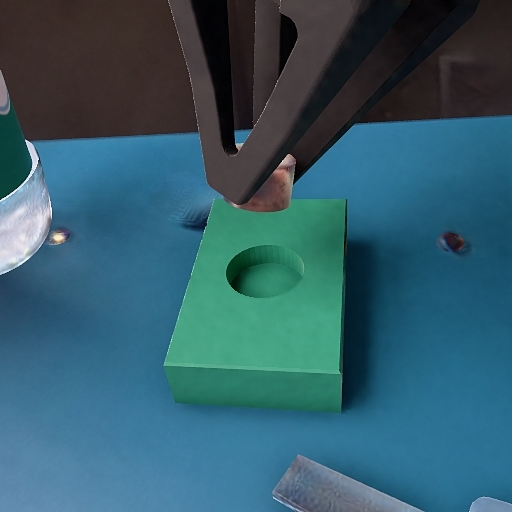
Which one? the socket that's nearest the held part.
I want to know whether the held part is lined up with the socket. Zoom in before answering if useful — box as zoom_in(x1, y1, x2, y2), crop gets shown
zoom_in(170, 130, 350, 310)
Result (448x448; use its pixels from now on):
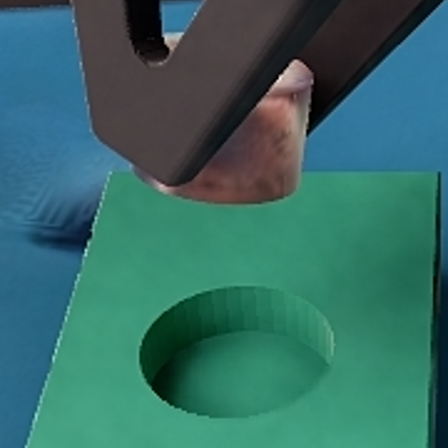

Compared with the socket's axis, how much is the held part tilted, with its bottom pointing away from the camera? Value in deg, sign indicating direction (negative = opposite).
-16

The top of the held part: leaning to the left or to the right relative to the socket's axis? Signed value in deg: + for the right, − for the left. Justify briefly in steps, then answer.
Bottom at [215, 173]
10 mm back along its center line: [224, 98]
If it were straight, that would be at [207, 108]
The difference has a component of 18.3 px to the right
At about 8.03 px/mm, that's 18.3 / 8.03 = 2.3 mm
Its top leans asin(2.3 / 10) = 13° that way, so its bottom points to the left
So: 13

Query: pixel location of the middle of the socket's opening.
[236, 348]

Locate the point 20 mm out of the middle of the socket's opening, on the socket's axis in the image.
[223, 238]

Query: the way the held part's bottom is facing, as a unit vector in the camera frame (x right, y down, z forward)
[-0.12, 0.90, 0.43]

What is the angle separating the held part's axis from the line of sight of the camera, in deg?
70°

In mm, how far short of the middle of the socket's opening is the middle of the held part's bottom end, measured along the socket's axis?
30.4 mm

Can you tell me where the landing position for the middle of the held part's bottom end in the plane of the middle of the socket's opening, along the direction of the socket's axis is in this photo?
[235, 346]
